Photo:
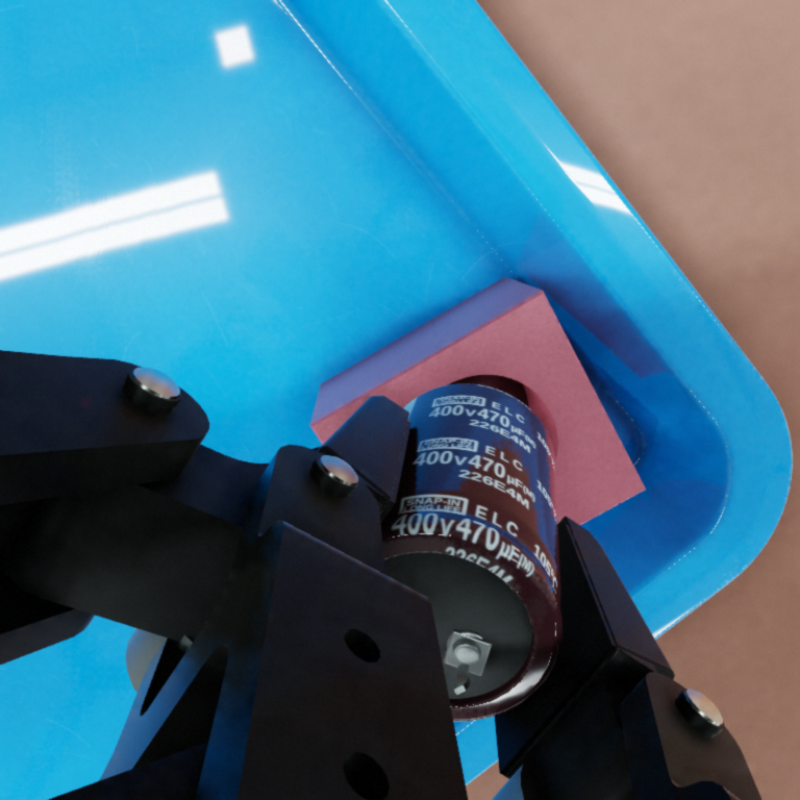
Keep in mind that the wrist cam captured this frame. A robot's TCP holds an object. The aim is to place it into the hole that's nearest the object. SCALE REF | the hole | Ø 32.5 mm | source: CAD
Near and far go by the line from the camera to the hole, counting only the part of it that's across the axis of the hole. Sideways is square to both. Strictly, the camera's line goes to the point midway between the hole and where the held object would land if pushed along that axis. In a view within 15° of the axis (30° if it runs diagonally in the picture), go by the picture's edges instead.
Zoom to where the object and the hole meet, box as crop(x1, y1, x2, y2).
crop(190, 200, 680, 690)
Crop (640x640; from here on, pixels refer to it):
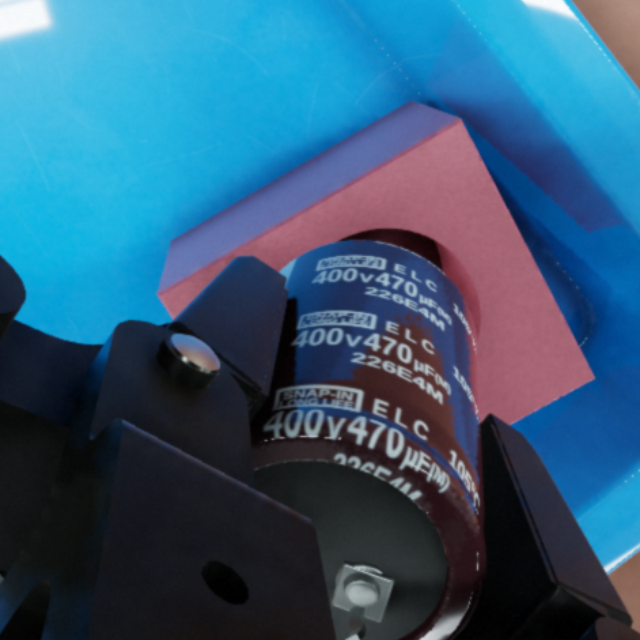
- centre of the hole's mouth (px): (383, 324)
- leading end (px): (363, 339)
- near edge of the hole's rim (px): (341, 239)
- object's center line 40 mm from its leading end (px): (328, 523)
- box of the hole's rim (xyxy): [285, 228, 480, 415]
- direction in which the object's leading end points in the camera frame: [0.18, -0.40, 0.90]
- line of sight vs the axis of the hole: 20.5 deg
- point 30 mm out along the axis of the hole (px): (421, 394)
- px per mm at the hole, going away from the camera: 5.7
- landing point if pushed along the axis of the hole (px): (346, 300)
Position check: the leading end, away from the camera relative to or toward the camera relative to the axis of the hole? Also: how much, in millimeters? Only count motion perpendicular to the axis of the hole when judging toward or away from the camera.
toward, 6.6 mm
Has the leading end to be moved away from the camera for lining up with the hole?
yes
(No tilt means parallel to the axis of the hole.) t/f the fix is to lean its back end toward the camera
true
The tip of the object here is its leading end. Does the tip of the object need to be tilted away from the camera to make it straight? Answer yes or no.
yes
